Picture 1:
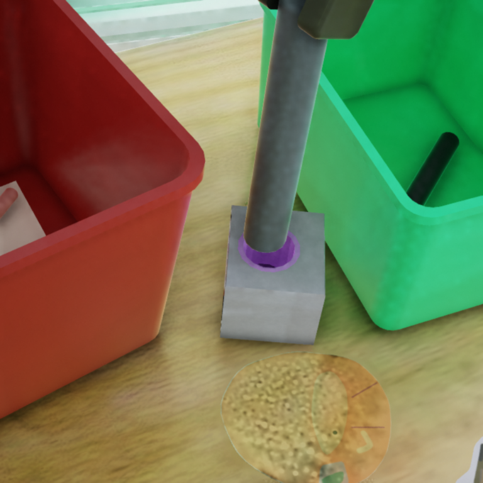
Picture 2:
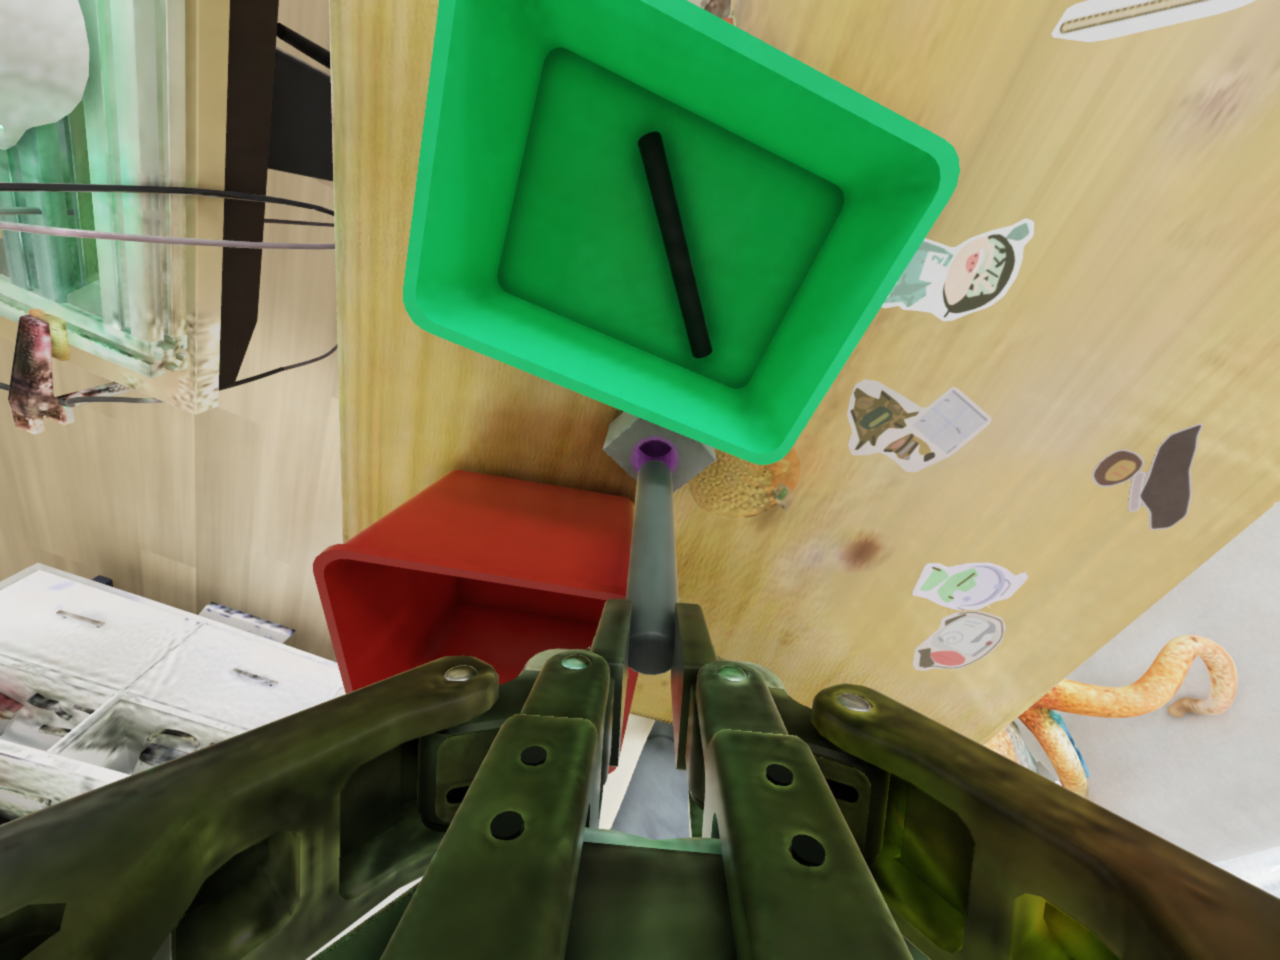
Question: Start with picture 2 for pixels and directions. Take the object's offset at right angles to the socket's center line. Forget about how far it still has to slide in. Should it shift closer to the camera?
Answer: Yes
